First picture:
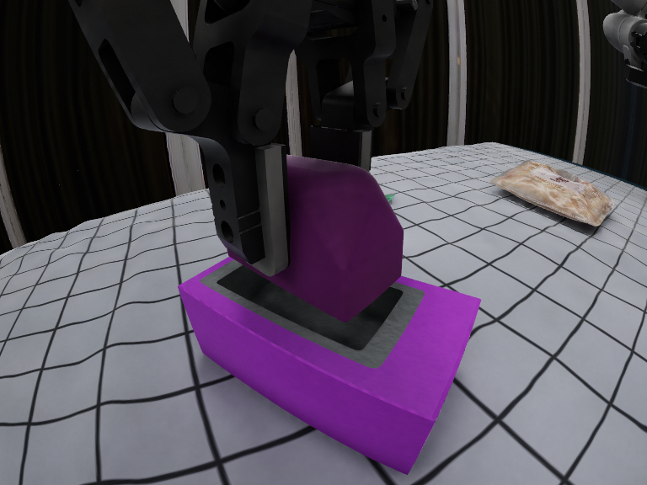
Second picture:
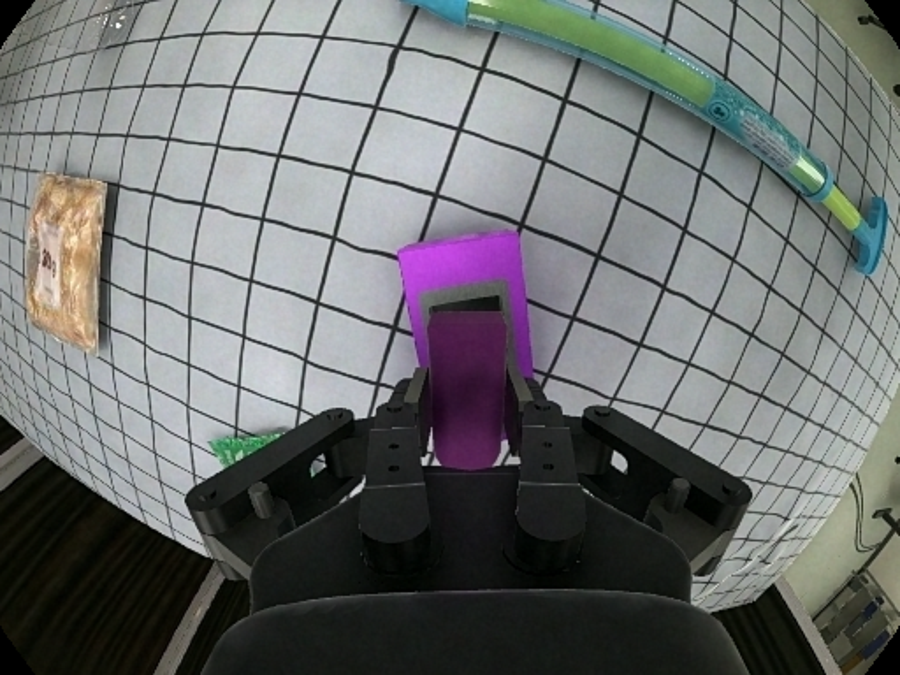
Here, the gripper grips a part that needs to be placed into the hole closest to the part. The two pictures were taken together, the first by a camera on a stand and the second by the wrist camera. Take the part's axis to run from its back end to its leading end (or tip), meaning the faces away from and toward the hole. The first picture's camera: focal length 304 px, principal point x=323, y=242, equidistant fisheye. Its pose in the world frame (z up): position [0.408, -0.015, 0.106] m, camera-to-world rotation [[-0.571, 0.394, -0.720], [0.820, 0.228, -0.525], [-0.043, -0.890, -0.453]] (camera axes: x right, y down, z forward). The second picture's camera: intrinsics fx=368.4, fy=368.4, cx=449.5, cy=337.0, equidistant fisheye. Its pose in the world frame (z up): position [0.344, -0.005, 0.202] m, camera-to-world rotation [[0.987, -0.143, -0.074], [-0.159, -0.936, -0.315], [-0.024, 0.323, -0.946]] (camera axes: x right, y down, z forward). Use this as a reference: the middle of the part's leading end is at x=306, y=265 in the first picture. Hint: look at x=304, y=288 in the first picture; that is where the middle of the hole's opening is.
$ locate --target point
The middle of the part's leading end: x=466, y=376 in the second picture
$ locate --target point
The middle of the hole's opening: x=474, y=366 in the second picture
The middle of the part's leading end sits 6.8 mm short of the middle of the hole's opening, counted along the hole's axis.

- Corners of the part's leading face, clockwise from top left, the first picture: x=226, y=256, x=284, y=230, x=404, y=276, x=346, y=324
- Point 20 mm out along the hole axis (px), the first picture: x=299, y=238
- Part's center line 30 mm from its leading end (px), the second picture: x=467, y=411
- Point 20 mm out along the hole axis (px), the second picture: x=476, y=385
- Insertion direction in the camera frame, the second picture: [0.02, -0.32, 0.95]
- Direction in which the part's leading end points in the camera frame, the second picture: [0.03, -0.34, 0.94]
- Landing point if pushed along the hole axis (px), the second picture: x=466, y=370
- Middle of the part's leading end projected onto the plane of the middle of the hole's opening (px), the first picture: x=308, y=281
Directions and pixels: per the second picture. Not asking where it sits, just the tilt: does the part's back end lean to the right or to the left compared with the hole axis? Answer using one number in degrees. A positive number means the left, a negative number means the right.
1
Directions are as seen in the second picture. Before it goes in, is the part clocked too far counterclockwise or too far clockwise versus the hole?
clockwise
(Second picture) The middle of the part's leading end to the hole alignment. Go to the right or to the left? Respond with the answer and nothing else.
Right
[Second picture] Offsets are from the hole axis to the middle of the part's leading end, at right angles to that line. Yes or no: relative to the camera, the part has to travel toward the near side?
Yes
